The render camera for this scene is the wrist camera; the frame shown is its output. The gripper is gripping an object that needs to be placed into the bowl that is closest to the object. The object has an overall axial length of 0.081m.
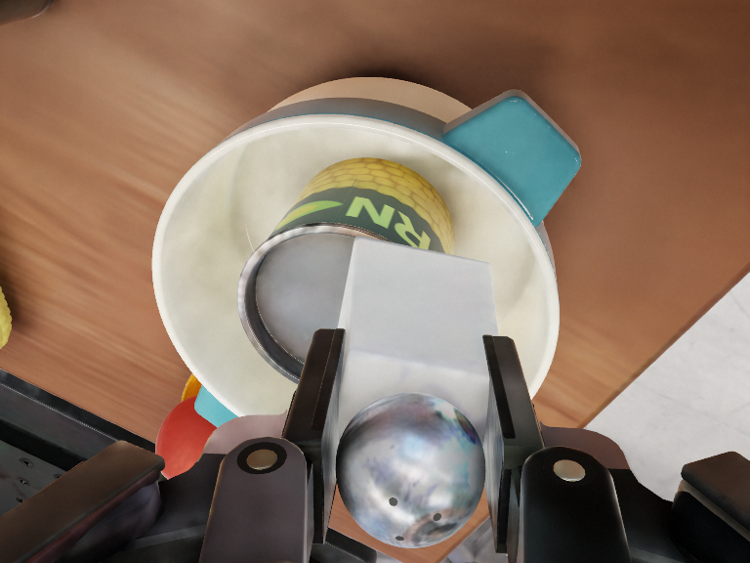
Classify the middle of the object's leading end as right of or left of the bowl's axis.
Right
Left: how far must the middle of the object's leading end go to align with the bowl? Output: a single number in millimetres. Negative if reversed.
16
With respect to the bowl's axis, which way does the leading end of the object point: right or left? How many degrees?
Left, 5 deg
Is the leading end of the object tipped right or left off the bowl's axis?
Left
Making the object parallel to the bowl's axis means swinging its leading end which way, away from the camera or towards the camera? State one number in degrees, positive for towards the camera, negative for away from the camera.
11
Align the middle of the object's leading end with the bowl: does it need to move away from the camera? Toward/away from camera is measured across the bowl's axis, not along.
Yes
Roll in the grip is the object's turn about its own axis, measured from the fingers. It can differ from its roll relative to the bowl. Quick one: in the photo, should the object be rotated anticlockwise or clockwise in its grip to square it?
It should be rotated anticlockwise in its grip.
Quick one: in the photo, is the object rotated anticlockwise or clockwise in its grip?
It's rotated clockwise in its grip.
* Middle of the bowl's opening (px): (344, 321)
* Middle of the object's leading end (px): (410, 303)
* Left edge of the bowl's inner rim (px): (158, 259)
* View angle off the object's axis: 24 deg
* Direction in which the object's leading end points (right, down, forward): [0.05, -0.38, 0.92]
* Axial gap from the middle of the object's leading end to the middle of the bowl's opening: 9 mm
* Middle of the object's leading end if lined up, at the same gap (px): (338, 338)
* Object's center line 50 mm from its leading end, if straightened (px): (375, 438)
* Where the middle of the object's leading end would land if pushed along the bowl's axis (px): (414, 287)
